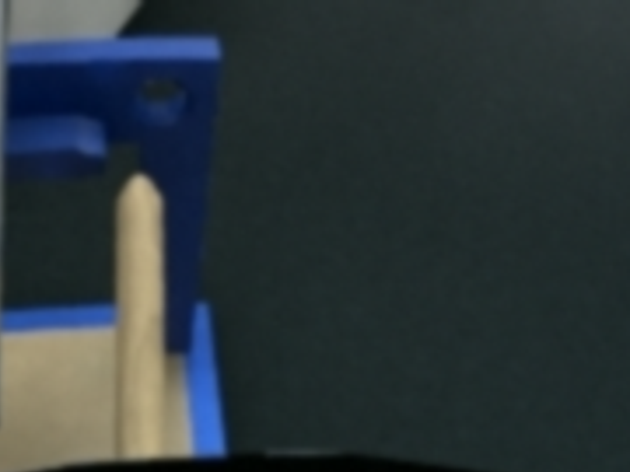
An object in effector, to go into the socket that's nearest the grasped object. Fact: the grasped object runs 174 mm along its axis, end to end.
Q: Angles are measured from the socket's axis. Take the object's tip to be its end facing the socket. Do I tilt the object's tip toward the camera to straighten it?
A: No.
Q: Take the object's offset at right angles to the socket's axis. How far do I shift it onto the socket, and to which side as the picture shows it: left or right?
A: 5.6 mm to the right
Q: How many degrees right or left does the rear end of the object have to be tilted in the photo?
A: 4° right.
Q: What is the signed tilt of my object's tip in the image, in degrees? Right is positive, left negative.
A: 4°
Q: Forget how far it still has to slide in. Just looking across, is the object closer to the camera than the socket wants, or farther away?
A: farther away
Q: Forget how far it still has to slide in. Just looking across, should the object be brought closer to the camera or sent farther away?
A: closer
